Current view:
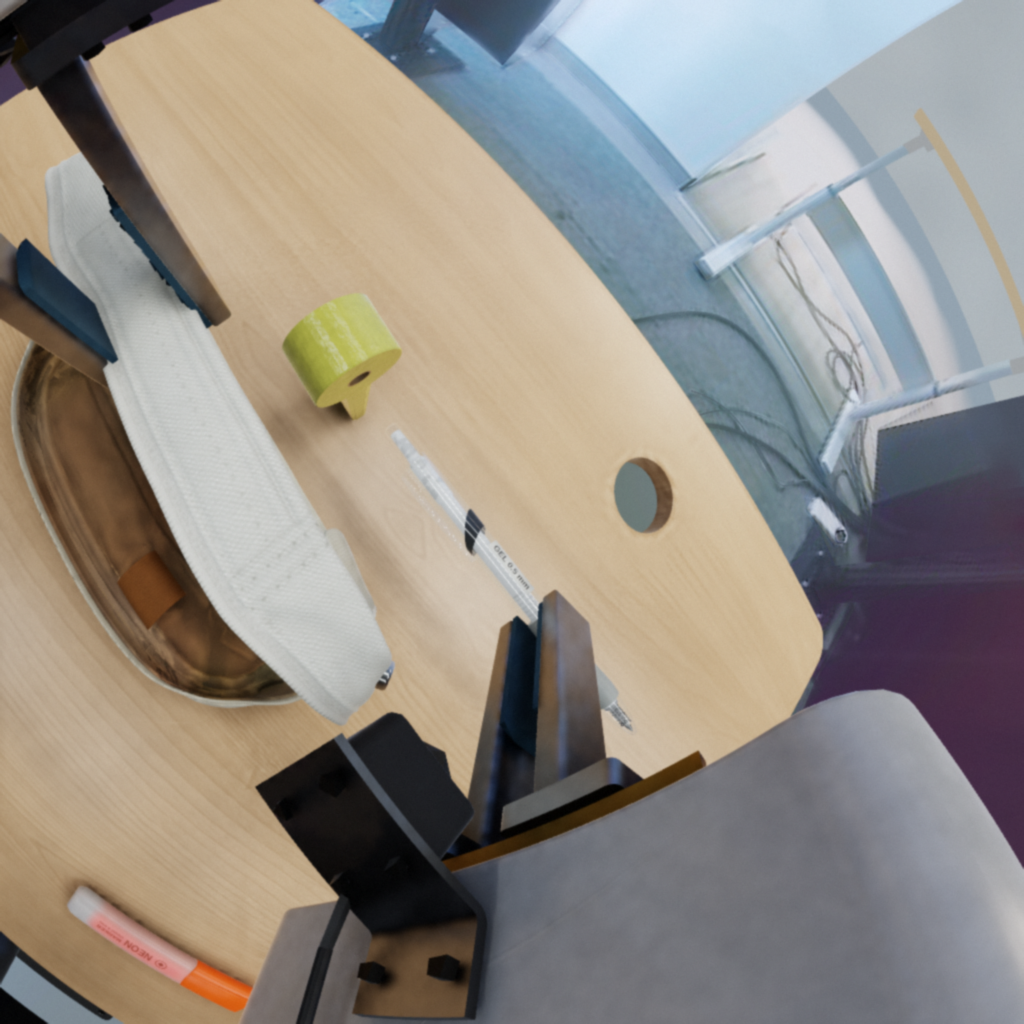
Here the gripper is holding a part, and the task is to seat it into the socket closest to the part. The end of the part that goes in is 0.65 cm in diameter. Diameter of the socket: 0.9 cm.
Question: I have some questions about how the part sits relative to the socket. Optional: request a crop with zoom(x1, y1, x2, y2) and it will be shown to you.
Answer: zoom(320, 320, 510, 510)
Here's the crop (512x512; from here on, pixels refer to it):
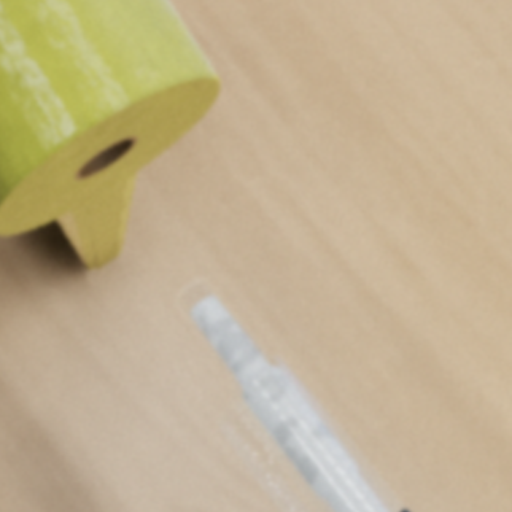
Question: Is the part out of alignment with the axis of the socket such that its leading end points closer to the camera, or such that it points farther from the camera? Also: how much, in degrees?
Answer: 12° farther
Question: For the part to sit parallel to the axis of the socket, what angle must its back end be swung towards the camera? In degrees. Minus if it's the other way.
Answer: -12
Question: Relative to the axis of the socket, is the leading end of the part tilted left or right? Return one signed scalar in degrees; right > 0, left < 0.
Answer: -4
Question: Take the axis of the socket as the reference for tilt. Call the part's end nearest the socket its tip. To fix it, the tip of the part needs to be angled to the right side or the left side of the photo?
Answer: It needs to be angled to the right side.
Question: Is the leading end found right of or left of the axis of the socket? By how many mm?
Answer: 0.0 mm
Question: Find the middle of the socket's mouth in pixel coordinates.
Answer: [106, 158]
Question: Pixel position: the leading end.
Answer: [189, 288]
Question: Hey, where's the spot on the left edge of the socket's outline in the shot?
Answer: [78, 176]
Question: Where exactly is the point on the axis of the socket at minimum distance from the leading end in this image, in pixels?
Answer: [188, 286]
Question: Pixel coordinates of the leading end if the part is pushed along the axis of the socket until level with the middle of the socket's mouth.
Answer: [108, 161]
